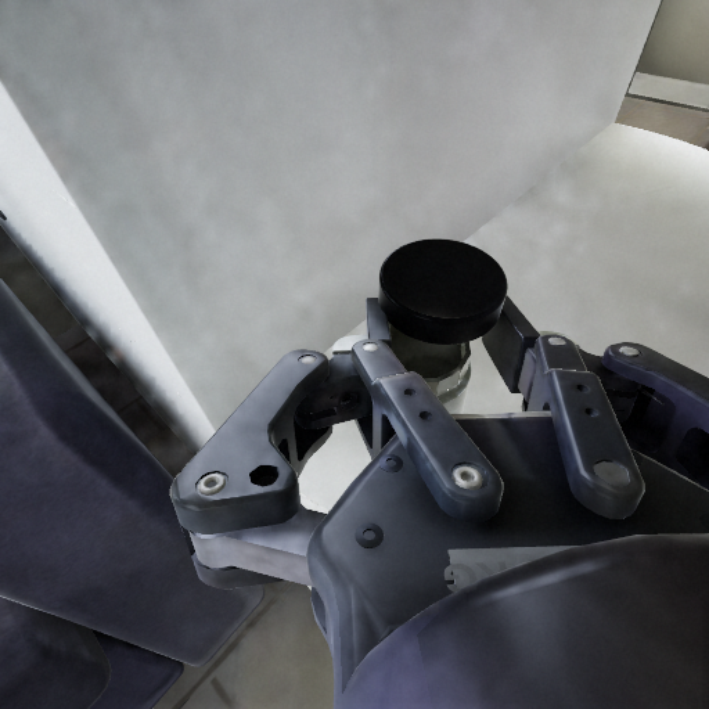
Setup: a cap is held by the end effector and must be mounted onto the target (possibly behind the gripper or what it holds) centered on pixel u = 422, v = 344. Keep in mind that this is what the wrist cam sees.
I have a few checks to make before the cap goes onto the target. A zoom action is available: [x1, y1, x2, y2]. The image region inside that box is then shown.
[340, 200, 570, 430]
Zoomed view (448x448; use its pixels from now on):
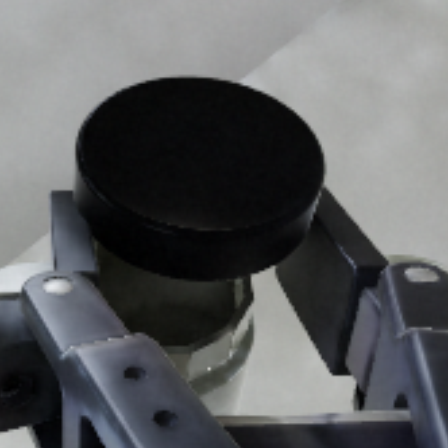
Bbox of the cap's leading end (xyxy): [74, 121, 311, 283]
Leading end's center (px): (191, 195)
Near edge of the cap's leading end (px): (183, 282)
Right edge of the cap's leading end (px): (312, 208)
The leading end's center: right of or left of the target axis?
Right
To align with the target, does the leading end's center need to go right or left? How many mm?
Left, 5 mm
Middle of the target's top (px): (159, 281)
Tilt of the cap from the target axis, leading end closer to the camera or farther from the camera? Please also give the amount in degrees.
0.0°
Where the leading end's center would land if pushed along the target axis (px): (182, 269)
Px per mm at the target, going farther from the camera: 3.5
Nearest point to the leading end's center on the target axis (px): (165, 207)
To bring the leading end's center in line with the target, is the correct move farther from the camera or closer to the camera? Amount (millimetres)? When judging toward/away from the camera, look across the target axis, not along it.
Closer, 4 mm
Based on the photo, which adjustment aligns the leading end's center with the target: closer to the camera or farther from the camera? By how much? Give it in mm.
Closer, 4 mm
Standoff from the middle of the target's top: 21 mm
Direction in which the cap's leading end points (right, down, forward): [0.02, 0.64, 0.77]
